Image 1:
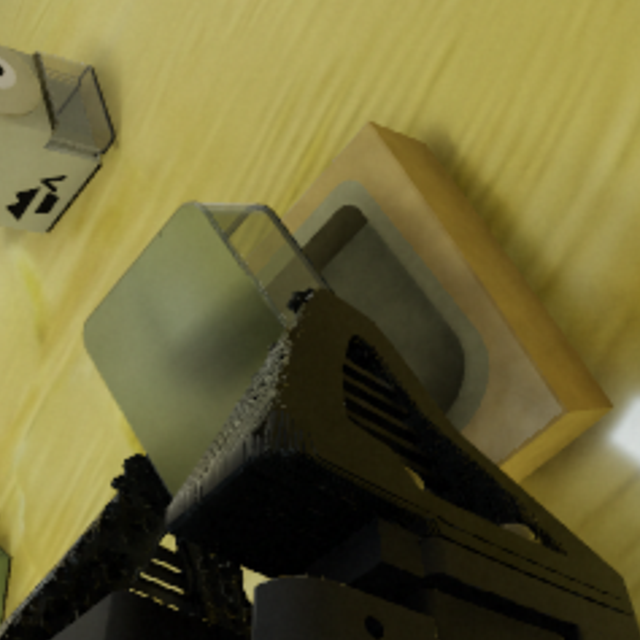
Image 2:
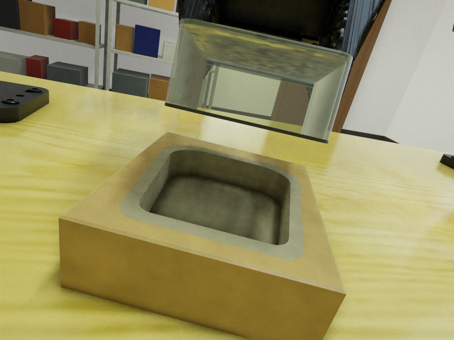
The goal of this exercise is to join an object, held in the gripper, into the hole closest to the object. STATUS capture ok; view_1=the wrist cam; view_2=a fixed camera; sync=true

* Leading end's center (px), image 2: (246, 123)

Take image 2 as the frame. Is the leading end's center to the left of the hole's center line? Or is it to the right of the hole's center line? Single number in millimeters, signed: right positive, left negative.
2.8

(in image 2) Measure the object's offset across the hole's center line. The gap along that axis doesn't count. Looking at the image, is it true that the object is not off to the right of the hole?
No
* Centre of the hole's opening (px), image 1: (342, 350)
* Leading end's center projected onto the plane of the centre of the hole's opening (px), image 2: (232, 183)

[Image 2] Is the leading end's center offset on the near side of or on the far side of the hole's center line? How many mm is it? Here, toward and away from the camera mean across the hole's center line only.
Far side, 3.1 mm
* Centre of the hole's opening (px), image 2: (224, 185)
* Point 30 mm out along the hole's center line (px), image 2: (241, 111)
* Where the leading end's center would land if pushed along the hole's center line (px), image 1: (340, 367)

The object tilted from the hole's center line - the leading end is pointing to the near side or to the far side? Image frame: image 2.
Near side

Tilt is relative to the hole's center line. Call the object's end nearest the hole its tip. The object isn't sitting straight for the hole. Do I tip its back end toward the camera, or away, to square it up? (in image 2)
Toward
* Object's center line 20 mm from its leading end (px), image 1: (210, 377)
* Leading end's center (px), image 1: (267, 364)
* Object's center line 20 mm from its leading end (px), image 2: (260, 69)
